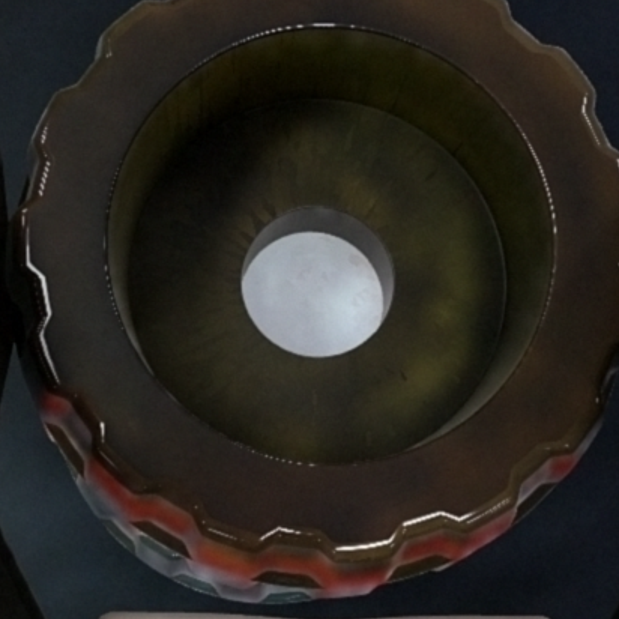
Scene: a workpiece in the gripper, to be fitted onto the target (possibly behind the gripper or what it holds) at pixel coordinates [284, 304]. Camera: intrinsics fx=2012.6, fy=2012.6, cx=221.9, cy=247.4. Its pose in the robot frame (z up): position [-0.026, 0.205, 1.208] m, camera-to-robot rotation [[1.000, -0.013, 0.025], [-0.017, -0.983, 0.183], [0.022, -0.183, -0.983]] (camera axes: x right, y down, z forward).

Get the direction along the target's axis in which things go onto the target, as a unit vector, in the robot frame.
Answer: [0.00, 0.00, -1.00]
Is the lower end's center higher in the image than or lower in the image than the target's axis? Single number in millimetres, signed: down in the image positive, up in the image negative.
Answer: 0.9
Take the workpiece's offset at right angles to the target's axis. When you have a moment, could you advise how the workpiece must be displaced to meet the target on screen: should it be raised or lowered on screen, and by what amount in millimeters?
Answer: Raised, 0.9 mm
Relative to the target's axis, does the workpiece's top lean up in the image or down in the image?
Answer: Up
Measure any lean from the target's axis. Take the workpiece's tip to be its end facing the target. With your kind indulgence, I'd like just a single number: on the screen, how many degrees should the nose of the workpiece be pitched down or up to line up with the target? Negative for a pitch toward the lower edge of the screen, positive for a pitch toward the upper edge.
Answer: +2°
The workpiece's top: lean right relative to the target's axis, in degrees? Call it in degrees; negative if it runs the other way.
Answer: 0
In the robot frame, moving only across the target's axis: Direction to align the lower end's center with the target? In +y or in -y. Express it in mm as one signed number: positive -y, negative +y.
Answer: -0.9
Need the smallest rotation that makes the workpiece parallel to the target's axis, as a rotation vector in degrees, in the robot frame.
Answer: [2, 0, 0]
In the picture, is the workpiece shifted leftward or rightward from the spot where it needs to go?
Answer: It's shifted rightward.
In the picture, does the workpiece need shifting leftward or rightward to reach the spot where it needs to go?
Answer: It needs shifting leftward.
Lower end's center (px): x=310, y=304
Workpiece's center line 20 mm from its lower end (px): x=322, y=266
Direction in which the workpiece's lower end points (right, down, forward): [-0.01, 0.21, 0.98]
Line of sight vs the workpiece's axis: 11°
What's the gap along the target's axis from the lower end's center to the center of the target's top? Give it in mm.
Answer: Hard to tell when looking along the axis: probably 3 to 26 mm. A look from the side would help.
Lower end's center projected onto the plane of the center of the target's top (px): x=307, y=312
